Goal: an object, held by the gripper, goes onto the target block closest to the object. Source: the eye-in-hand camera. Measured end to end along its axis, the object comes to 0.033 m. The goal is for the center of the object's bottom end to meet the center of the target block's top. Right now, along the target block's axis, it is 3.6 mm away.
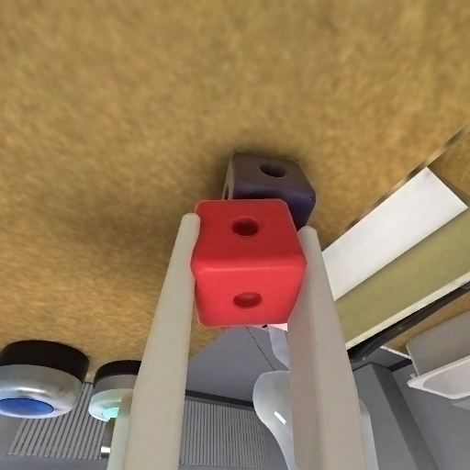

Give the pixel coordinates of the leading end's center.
[240, 231]
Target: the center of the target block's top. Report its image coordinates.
[267, 226]
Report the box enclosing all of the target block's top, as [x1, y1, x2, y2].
[222, 186, 319, 257]
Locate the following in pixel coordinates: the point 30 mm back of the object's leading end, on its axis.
[246, 292]
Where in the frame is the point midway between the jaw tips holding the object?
[246, 230]
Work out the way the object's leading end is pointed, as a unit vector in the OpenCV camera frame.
[-0.06, -0.66, 0.75]
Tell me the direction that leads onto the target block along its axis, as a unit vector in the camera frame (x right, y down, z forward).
[-0.06, -0.65, 0.76]
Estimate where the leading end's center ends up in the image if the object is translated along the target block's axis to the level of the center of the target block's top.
[239, 225]
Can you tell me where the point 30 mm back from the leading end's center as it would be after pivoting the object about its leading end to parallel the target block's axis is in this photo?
[247, 291]
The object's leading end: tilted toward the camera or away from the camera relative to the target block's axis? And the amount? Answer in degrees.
toward, 1°
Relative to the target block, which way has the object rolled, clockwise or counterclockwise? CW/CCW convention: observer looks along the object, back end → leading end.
counterclockwise
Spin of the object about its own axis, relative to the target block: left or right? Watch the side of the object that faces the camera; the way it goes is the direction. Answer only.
left
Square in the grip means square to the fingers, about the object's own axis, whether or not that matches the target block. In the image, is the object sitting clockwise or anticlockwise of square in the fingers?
anticlockwise
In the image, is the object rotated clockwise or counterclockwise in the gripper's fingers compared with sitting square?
counterclockwise
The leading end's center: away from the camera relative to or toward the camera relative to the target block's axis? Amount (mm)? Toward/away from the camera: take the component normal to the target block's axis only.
toward, 3.0 mm
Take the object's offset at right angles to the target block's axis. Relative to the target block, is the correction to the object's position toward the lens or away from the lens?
Away from the lens
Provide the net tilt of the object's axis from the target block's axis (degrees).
1°
